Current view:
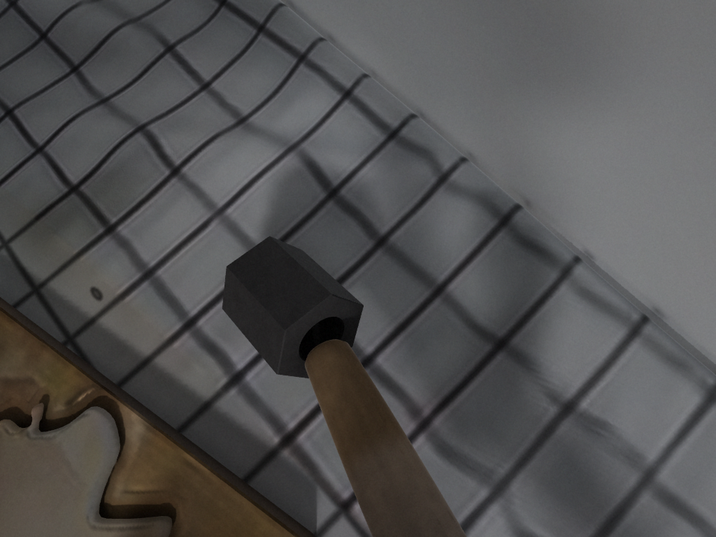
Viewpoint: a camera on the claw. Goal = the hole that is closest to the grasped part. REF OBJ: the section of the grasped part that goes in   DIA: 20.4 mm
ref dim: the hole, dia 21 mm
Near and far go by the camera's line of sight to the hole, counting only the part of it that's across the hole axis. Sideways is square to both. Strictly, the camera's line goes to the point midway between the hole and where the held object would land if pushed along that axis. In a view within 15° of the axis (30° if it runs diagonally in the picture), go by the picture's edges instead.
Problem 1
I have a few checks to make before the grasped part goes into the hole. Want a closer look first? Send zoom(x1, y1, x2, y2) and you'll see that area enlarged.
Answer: zoom(250, 260, 500, 510)
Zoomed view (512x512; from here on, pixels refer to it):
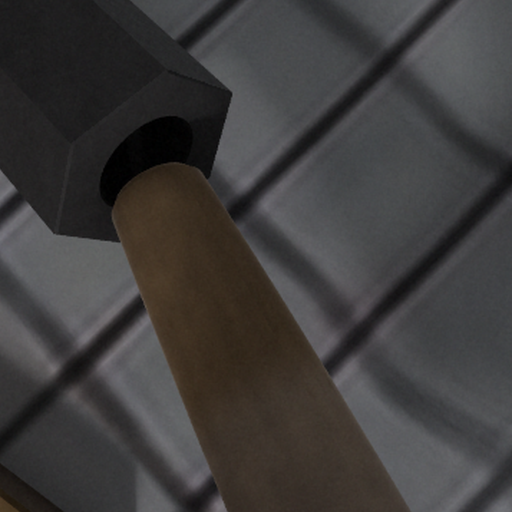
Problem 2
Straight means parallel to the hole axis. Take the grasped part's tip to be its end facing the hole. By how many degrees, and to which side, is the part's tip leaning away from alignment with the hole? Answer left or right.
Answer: 15 degrees, right
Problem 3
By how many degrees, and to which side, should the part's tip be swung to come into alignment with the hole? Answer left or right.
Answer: 15 degrees, left
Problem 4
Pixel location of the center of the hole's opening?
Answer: (147, 162)
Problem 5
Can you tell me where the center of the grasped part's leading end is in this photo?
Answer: (151, 184)
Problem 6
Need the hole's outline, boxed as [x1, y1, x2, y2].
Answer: [99, 116, 192, 208]
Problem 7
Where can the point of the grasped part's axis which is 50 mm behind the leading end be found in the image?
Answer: (278, 437)
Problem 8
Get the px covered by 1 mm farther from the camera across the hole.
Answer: 3.0
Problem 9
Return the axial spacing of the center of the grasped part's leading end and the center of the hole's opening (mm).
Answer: 4.0 mm
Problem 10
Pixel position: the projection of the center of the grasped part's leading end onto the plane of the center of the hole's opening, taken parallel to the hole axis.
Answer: (139, 171)
